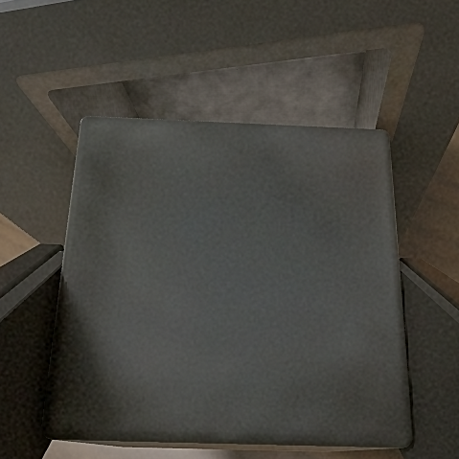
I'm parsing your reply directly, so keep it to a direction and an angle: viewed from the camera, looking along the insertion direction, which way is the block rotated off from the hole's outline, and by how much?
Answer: clockwise 12°
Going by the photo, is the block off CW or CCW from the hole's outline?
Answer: It's off 12° CW.
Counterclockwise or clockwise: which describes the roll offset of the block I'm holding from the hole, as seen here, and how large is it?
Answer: Clockwise, 12°.
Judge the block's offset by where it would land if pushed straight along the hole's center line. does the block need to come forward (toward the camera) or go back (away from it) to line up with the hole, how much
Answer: forward, 7 mm
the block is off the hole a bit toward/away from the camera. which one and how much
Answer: away, 7 mm
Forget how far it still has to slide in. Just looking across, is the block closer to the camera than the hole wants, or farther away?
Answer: farther away
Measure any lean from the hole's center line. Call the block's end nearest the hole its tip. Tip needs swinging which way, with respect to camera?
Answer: Toward the camera.
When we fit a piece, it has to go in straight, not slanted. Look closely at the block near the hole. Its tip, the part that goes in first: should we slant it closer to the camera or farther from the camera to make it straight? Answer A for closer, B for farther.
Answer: A
